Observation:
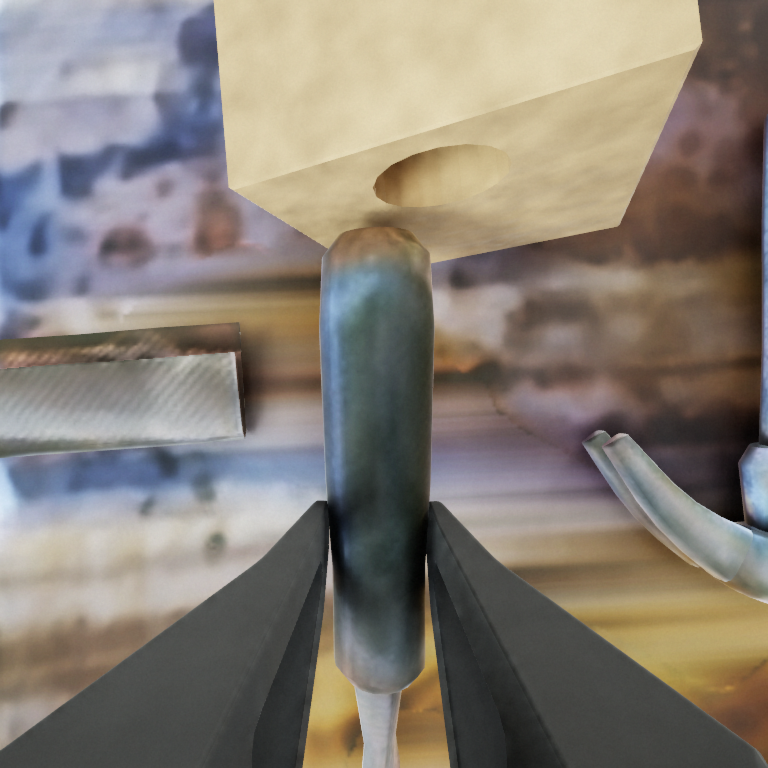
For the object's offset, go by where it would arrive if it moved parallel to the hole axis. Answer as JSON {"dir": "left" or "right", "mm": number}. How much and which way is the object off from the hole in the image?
{"dir": "left", "mm": 15.9}
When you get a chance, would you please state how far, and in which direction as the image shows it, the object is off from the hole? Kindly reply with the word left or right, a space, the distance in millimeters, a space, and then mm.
left 15.9 mm
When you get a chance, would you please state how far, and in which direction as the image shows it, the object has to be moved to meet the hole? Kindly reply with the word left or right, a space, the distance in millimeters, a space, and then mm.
right 15.9 mm
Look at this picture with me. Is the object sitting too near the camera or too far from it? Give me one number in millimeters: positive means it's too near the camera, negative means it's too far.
-11.0 mm
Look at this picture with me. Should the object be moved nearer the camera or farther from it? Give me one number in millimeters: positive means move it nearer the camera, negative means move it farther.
+11.0 mm
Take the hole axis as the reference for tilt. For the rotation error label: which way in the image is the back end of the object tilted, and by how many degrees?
Left, 5°
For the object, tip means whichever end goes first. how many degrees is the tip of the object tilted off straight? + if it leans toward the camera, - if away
+5°
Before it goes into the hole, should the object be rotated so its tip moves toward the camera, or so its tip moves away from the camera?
It should be rotated so its tip moves away from the camera.
